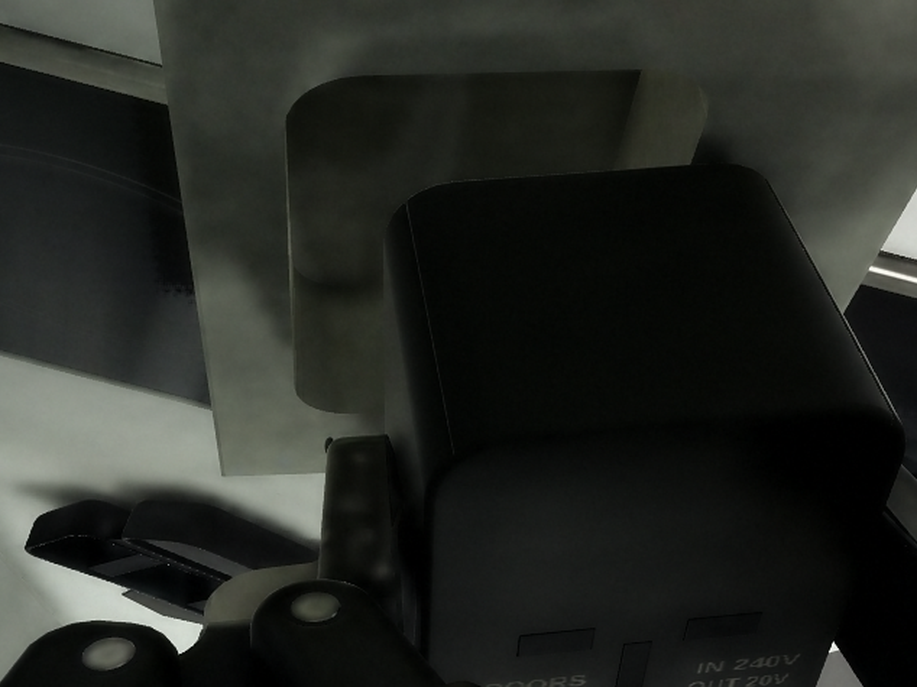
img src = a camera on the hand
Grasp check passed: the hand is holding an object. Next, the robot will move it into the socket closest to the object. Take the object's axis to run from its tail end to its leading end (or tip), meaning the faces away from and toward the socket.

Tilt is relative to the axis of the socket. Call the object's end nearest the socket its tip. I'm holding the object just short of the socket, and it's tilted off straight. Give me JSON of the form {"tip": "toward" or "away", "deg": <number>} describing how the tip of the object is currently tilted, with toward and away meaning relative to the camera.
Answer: {"tip": "away", "deg": 13.6}
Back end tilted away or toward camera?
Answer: toward
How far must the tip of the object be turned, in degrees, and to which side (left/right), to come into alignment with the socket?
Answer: 5.0 degrees, right
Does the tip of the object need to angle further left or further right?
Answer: Further right
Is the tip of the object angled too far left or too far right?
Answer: Too far left
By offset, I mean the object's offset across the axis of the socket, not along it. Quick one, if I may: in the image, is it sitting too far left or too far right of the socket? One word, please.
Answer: right
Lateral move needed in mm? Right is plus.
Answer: -9 mm
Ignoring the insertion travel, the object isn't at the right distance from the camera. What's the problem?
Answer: It's too far from the camera.
